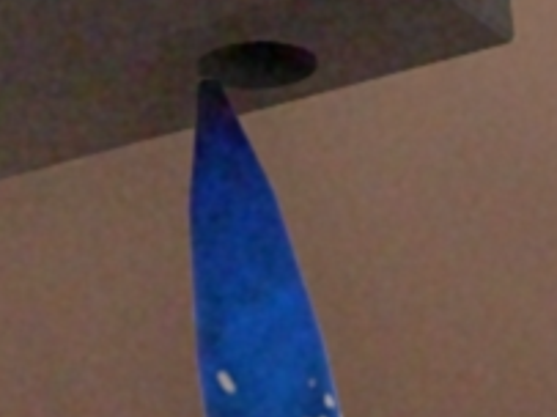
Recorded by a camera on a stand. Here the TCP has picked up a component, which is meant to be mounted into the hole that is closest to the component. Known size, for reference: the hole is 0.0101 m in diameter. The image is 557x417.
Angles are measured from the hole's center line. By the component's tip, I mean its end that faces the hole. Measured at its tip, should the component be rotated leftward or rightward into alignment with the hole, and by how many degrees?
Rightward, 8°
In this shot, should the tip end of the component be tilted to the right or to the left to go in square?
It should be tilted to the right.
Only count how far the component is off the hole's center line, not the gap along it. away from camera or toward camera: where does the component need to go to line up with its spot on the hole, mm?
toward camera, 1.0 mm
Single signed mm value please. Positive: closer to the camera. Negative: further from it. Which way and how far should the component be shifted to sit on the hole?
1.0
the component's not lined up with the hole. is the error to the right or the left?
to the left
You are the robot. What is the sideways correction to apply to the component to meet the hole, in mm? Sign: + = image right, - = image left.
+4.0 mm
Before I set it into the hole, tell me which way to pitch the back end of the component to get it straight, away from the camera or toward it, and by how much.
Toward the camera by 16°
